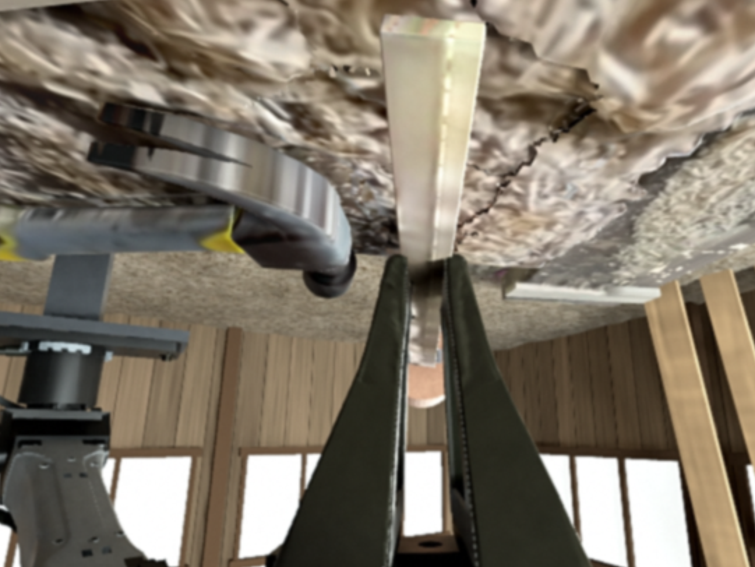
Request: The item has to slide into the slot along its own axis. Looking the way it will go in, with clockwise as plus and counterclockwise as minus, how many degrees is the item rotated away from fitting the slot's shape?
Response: +7°

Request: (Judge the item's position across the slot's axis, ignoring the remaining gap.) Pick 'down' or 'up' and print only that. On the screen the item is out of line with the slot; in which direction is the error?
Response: down

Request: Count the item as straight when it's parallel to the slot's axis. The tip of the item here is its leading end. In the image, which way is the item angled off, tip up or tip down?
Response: Tip down

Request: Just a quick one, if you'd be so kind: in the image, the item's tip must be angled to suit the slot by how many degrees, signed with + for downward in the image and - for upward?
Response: -10°

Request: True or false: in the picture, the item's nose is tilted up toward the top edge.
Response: False

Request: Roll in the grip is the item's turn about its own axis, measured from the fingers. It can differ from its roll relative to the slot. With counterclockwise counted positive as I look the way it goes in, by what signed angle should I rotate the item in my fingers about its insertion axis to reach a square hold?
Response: 7°

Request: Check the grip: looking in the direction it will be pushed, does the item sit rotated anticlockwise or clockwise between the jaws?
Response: It sits rotated clockwise between the jaws.
